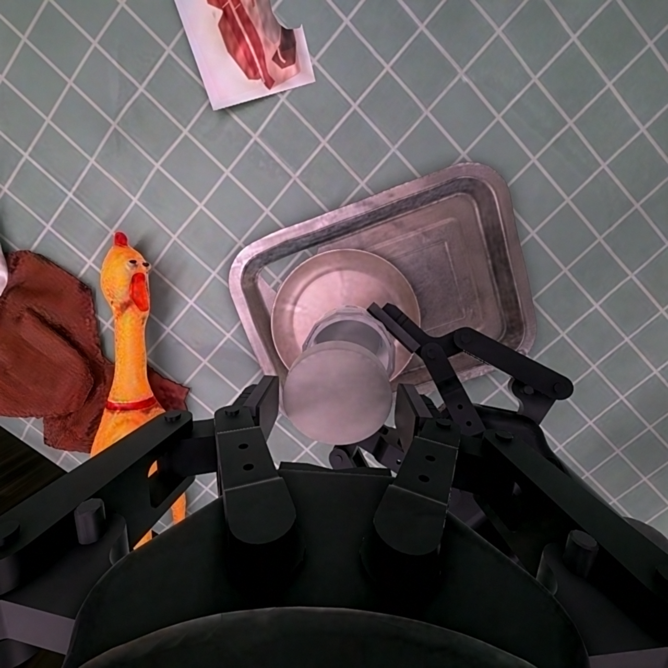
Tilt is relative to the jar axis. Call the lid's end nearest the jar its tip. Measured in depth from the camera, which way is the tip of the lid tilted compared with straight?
Toward the camera
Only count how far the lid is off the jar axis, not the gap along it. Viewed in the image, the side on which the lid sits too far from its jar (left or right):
Left
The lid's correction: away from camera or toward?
Toward the camera.
